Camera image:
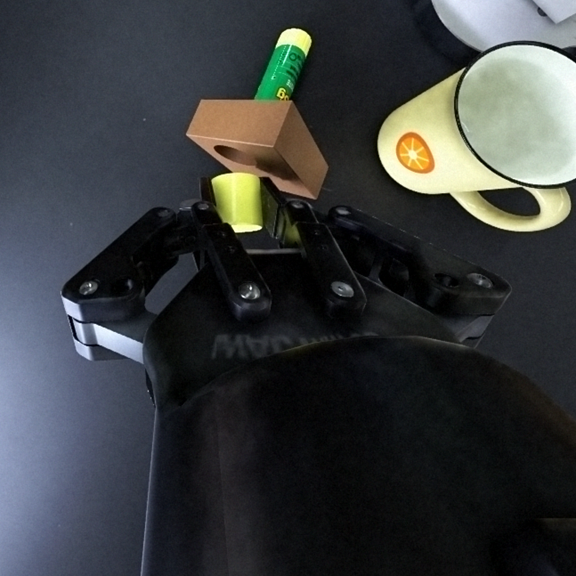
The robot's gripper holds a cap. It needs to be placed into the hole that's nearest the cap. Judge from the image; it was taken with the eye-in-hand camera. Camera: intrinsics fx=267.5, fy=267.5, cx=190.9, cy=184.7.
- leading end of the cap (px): (234, 181)
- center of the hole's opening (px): (234, 155)
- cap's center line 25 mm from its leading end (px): (236, 220)
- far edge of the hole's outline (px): (233, 161)
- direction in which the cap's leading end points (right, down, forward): [0.00, -0.95, 0.31]
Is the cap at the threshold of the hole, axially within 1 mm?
no
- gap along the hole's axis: 0.0190 m
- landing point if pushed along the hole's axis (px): (246, 154)
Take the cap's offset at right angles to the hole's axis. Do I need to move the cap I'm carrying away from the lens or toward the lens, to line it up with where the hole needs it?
I need to move it away from the lens.
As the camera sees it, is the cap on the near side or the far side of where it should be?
the near side
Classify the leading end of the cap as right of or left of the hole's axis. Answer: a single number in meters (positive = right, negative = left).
0.0063
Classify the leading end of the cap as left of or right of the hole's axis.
right
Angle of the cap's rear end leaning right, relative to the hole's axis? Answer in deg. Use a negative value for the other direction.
23
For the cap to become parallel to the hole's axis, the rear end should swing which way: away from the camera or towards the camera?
away
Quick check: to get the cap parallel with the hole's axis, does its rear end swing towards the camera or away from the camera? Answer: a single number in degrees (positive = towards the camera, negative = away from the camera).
-10
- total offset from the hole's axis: 0.0146 m
